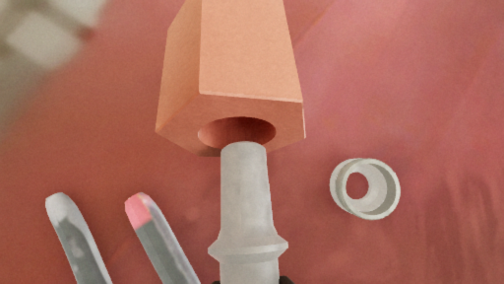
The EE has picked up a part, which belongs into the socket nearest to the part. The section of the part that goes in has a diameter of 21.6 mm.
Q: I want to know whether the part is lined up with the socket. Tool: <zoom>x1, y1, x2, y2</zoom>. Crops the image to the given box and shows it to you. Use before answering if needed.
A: <zoom>100, 4, 380, 284</zoom>
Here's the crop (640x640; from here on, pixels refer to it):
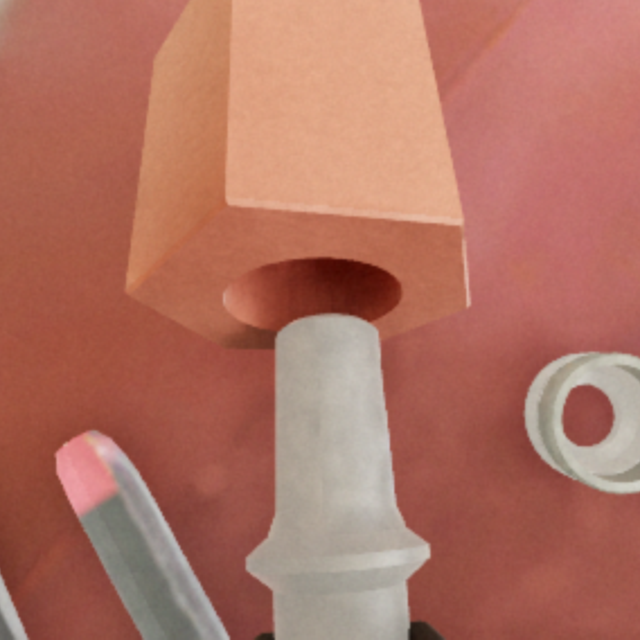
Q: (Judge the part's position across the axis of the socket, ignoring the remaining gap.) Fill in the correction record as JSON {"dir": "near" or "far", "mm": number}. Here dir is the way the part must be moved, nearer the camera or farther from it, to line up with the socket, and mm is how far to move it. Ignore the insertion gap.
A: {"dir": "near", "mm": 10.5}
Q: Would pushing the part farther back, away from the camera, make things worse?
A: Yes
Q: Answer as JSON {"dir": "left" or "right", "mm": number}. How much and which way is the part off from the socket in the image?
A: {"dir": "right", "mm": 1.6}
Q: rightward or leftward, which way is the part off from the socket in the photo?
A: rightward
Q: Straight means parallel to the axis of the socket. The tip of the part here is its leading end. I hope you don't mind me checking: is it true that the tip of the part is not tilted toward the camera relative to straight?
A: Yes
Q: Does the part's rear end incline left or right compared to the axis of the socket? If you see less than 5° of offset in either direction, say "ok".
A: ok
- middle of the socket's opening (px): (314, 302)
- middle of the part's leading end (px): (327, 332)
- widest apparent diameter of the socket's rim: 179 px
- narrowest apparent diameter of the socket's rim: 75 px
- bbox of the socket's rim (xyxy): [223, 257, 402, 333]
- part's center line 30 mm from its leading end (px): (337, 540)
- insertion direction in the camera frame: [-0.07, -0.92, 0.38]
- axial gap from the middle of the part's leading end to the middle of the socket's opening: 0.7 mm
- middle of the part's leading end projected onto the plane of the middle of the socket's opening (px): (326, 328)
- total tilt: 2°
